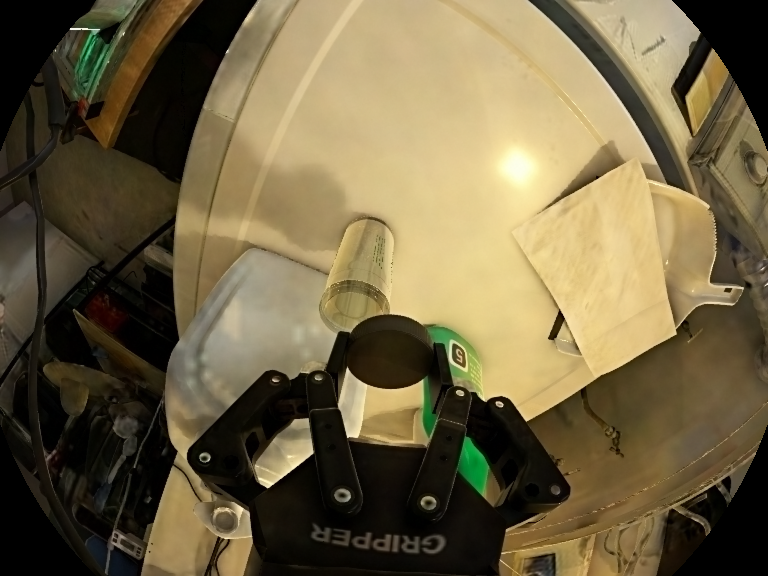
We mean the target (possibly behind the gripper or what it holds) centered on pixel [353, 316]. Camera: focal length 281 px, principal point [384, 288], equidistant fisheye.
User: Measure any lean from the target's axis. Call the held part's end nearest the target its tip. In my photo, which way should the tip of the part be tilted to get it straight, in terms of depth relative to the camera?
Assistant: Toward the camera
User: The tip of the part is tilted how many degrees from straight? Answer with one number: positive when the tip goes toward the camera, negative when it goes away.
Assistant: -6°
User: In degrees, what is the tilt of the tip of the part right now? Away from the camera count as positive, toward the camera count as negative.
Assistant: +6°
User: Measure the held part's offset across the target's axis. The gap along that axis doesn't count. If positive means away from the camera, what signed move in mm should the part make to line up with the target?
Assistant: -3.1 mm
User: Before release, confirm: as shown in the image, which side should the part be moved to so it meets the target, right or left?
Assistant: Left
